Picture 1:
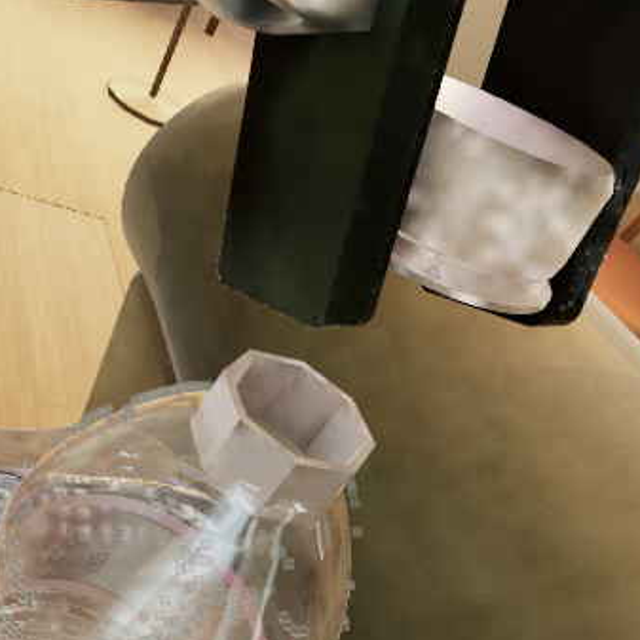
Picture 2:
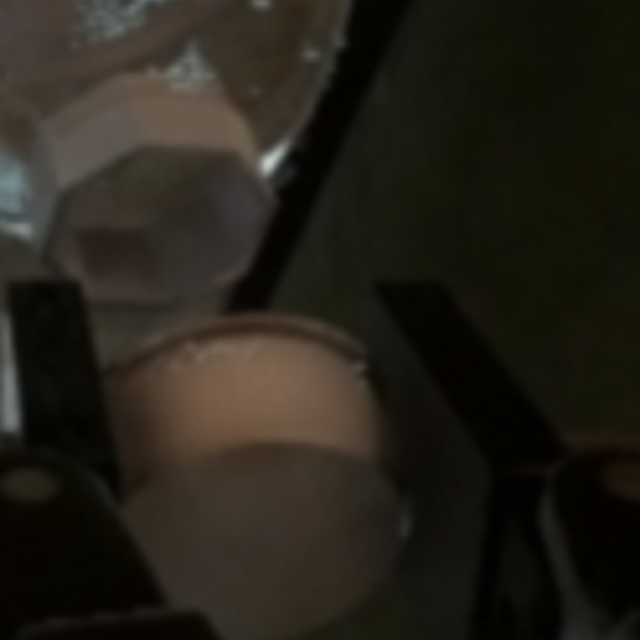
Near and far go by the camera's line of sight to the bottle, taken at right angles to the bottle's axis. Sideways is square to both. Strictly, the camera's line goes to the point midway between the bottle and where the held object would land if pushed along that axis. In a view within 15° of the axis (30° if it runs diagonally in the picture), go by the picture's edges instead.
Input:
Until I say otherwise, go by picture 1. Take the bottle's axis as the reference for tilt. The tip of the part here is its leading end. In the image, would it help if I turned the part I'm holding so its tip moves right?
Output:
No
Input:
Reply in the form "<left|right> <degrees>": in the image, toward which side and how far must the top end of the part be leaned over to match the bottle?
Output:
right 6
